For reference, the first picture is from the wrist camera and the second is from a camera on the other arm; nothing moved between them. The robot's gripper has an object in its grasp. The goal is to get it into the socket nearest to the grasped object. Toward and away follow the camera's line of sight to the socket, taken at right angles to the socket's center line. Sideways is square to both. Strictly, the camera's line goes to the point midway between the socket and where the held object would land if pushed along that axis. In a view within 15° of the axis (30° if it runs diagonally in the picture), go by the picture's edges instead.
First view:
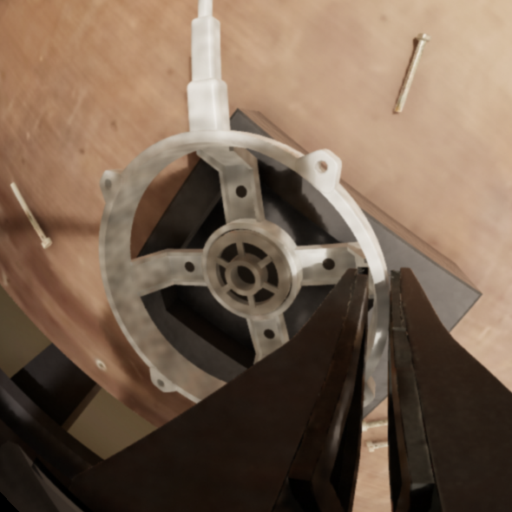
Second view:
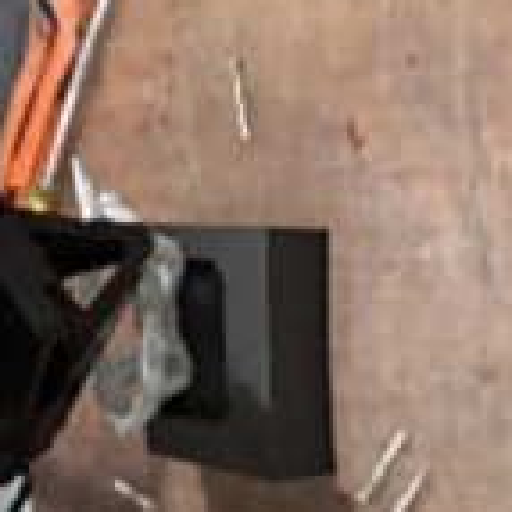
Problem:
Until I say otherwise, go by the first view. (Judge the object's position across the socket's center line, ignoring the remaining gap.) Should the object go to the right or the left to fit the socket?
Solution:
It should go to the right.

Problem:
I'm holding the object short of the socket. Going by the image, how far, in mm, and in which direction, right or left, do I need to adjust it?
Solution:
6.5 mm, right

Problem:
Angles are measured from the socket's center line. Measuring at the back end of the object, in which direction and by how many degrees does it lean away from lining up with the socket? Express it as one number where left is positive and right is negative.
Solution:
+8.1°

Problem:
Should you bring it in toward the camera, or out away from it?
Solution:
Out away from it

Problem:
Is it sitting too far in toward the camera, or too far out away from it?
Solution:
Too far in toward the camera
